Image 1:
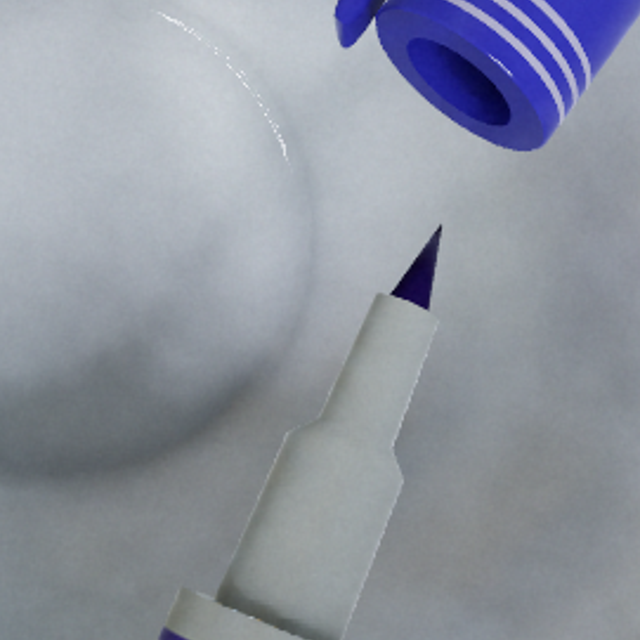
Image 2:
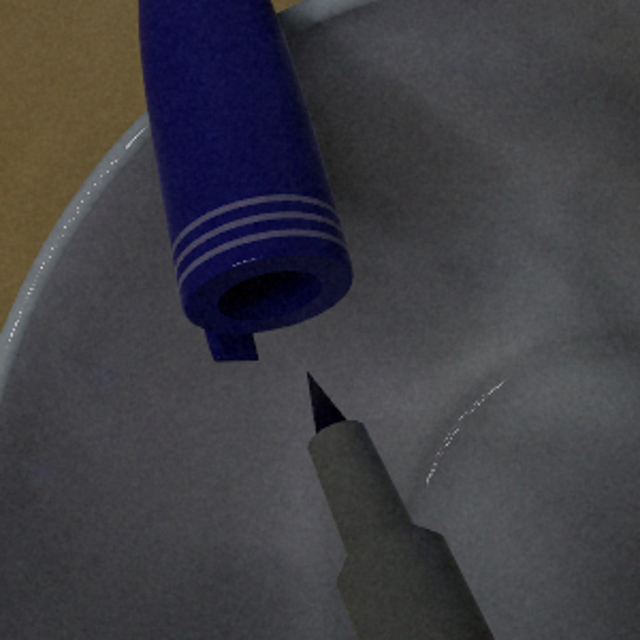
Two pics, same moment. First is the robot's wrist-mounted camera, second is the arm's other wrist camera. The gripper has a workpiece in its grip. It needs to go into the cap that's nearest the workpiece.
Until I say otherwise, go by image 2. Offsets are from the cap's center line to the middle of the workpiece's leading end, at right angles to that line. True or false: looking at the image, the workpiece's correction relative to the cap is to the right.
False
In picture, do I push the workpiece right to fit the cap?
No
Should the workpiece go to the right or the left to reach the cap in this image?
The left
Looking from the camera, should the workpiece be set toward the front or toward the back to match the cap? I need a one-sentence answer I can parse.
It should be set toward the back.
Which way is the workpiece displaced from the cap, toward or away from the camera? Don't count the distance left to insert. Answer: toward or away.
toward
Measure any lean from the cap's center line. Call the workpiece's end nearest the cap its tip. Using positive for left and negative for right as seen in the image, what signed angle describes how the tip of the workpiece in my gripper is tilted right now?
9°
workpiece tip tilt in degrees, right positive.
-9
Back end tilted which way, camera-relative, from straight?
Toward the camera.
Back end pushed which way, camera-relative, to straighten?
Away from the camera.
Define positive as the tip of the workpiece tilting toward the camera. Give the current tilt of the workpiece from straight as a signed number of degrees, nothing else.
-11
